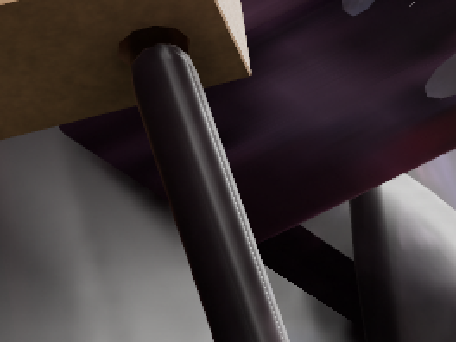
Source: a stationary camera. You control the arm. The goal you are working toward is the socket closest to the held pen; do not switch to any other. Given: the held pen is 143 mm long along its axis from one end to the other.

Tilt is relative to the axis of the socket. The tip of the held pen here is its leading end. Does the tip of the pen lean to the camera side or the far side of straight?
It leans to the far side, by 10°.

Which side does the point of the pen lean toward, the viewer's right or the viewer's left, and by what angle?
The viewer's left, 7°

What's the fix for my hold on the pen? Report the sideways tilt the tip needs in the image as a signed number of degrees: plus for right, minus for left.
7°

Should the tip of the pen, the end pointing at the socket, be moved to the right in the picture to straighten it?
Yes
